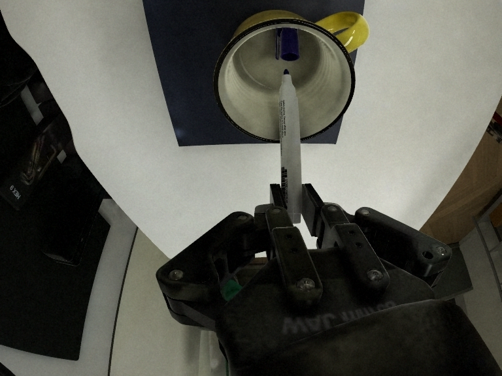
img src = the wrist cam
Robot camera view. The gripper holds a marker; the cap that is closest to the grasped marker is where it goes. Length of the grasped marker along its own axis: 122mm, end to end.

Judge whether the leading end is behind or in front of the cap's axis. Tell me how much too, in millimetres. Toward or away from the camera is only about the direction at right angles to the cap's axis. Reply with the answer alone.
Behind, 3.3 mm
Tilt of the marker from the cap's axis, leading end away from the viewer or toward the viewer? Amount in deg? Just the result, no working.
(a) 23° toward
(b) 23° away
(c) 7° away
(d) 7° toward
c
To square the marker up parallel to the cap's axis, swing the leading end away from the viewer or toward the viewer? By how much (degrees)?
Toward, 7°
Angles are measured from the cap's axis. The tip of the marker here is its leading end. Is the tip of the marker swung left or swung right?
It's swung left.
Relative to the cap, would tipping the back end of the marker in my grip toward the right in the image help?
No
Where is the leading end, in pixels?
(286, 69)
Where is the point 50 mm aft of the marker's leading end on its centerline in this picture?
(289, 124)
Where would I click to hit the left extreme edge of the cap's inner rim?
(281, 56)
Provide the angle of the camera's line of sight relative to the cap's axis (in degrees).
60°
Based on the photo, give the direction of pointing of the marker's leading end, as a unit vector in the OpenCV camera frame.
[0.00, -1.00, 0.09]
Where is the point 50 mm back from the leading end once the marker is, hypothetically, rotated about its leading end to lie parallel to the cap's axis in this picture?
(285, 127)
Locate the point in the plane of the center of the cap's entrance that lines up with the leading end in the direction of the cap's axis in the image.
(285, 58)
